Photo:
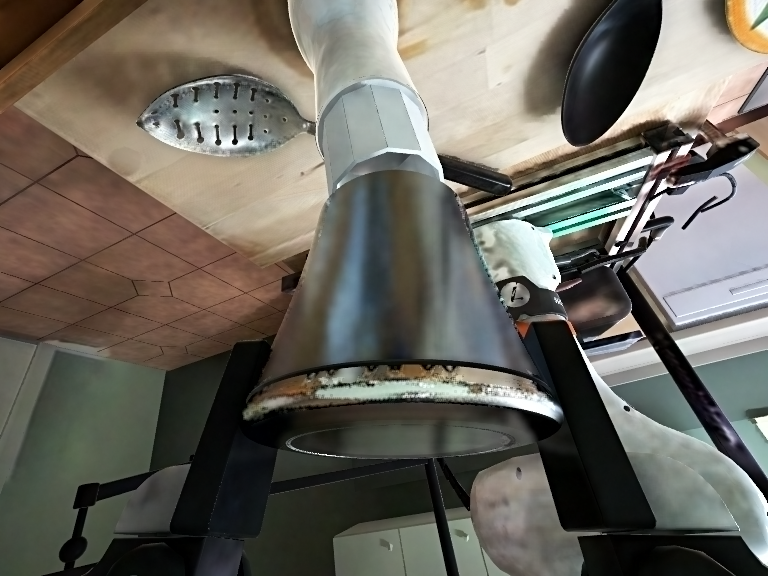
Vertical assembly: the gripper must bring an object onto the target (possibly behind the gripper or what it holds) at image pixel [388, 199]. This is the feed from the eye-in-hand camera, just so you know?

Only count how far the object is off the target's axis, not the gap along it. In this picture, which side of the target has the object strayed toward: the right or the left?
It has strayed toward the left.

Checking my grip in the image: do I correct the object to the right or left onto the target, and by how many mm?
Right, 1.5 mm

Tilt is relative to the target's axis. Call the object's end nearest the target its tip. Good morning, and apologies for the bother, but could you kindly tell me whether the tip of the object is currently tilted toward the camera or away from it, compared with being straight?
Away

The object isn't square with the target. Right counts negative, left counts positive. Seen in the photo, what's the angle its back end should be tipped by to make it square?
-9°

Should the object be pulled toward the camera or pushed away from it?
pushed

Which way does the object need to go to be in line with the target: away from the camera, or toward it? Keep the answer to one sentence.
It needs to go away from the camera.
